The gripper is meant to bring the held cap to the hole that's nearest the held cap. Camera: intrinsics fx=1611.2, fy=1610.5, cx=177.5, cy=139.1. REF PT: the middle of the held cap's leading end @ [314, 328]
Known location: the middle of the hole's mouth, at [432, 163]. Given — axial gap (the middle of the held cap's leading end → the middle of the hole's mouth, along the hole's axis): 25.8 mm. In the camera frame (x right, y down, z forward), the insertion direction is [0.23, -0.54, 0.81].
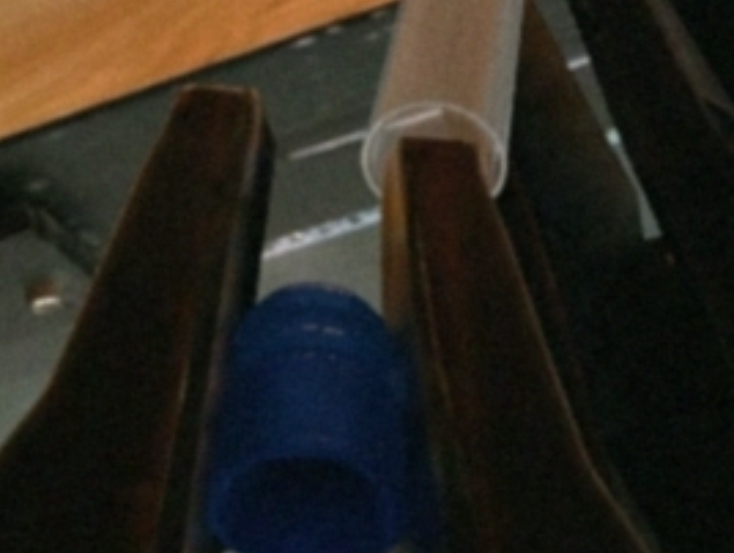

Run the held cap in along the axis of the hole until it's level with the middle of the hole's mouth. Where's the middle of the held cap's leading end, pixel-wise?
[363, 134]
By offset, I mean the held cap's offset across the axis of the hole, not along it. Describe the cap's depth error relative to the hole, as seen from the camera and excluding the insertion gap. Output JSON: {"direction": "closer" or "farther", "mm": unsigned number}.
{"direction": "closer", "mm": 1.4}
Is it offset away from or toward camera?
Toward
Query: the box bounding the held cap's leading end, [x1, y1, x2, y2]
[239, 272, 391, 381]
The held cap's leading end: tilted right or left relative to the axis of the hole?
left
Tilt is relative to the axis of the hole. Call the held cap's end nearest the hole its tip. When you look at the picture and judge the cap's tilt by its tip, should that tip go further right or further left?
The tip should go further right.
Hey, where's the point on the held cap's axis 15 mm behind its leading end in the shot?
[306, 494]
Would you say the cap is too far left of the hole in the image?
Yes
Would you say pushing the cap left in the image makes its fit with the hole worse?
Yes
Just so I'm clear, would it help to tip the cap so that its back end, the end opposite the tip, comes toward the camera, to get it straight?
Yes
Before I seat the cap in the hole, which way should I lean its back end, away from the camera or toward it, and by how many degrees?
Toward the camera, by 4 degrees.
